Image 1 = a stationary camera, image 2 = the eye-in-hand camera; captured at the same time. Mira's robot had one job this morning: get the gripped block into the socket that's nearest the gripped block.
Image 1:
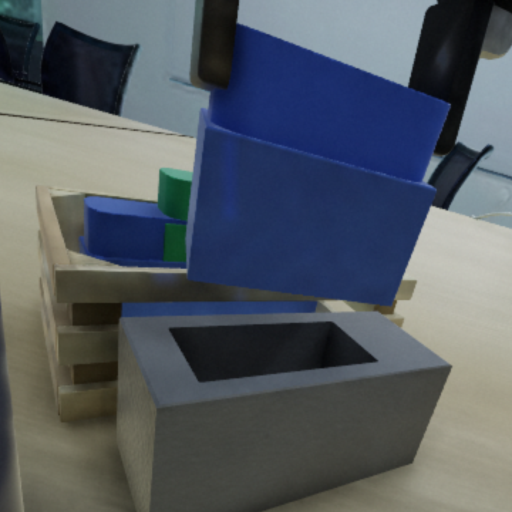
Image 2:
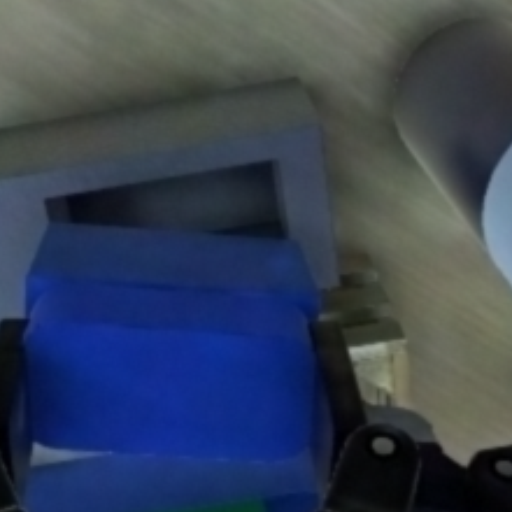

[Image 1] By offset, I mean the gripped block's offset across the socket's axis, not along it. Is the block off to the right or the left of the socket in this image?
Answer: The left
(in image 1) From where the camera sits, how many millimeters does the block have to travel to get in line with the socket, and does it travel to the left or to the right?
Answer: 1 mm, to the right
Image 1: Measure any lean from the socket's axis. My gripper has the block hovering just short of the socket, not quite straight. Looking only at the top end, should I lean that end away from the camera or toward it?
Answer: Away from the camera.
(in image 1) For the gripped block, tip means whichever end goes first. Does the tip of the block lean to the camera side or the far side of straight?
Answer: It leans to the far side, by 5°.
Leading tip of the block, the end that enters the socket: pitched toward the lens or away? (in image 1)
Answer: Away
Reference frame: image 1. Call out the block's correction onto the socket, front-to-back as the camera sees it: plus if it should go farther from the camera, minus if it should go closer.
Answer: -5 mm
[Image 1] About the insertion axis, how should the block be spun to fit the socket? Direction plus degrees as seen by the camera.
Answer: CCW 15°
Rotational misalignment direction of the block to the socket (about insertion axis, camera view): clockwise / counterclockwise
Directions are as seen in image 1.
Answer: clockwise
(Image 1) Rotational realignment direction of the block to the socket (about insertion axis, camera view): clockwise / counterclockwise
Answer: counterclockwise
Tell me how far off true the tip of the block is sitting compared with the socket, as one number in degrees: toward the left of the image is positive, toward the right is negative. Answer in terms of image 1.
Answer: 2°
